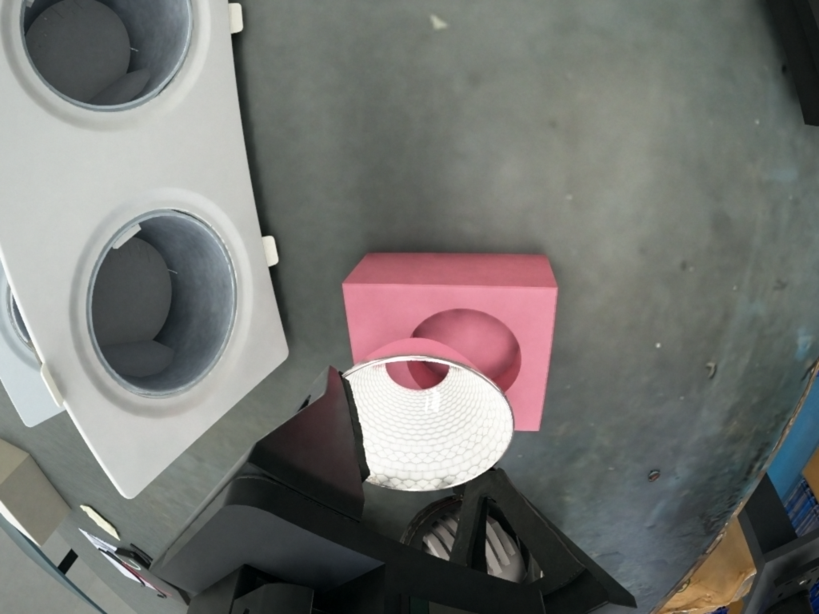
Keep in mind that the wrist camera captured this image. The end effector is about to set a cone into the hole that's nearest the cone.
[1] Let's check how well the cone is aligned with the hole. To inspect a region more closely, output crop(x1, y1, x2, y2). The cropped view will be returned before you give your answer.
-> crop(170, 170, 520, 520)
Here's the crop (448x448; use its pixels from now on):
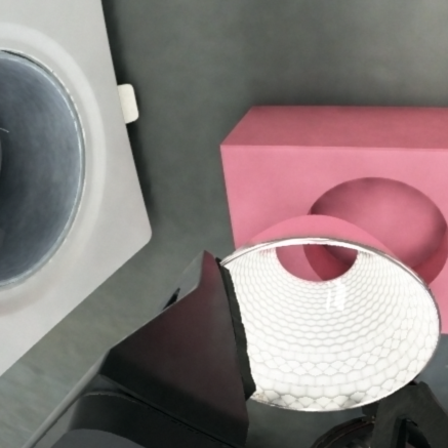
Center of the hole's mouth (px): (375, 244)
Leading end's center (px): (316, 251)
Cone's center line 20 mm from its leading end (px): (314, 290)
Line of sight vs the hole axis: 34 deg
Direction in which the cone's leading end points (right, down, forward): [0.04, -0.51, 0.86]
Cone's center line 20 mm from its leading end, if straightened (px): (305, 287)
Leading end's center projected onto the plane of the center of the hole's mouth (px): (322, 231)
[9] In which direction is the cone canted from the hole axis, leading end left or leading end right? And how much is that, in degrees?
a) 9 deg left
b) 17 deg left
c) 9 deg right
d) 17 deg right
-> a
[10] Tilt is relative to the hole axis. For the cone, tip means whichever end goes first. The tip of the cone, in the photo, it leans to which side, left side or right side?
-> left
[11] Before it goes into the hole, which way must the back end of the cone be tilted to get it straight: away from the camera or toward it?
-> The back end must be tilted 3° toward the camera.
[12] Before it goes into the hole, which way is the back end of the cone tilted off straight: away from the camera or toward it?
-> The back end is tilted 3° away from the camera.
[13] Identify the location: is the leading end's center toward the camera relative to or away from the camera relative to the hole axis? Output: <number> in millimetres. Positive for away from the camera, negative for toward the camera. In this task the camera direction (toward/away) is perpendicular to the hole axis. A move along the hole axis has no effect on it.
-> 0
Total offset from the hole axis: 20 mm
